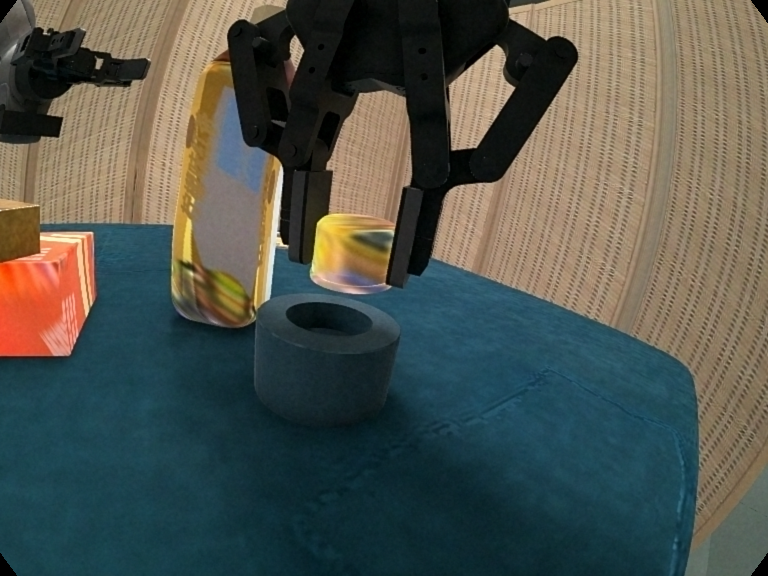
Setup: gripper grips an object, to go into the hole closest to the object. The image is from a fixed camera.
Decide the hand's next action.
Tilt the object's back end 3° right and 9° farther from the camera, pivoting on its bottom. Move the object 6.9 mm left and 5.1 mm farther from the camera. Then push it straight in.
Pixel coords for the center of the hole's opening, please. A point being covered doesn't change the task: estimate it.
x=329, y=317
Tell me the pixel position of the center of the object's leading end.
x=352, y=276
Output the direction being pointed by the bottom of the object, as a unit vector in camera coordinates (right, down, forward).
[-0.15, 0.90, 0.40]
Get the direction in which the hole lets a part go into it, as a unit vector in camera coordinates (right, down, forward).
[-0.19, 0.95, 0.26]
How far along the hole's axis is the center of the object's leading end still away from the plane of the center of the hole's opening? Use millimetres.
21.4 mm
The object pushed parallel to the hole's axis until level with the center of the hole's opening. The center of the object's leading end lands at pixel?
x=344, y=323
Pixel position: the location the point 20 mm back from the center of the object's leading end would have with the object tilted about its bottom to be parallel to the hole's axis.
x=360, y=229
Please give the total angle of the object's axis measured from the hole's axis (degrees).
9°
